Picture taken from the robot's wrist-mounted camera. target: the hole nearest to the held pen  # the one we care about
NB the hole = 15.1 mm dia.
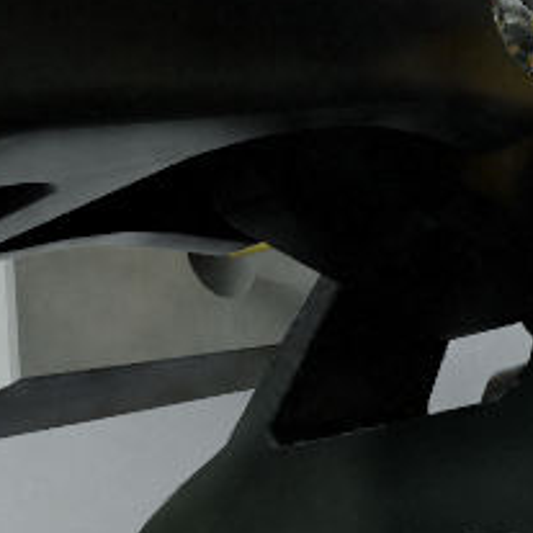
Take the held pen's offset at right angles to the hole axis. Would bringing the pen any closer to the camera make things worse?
Yes
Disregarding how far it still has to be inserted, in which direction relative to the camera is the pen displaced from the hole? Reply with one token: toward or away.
toward
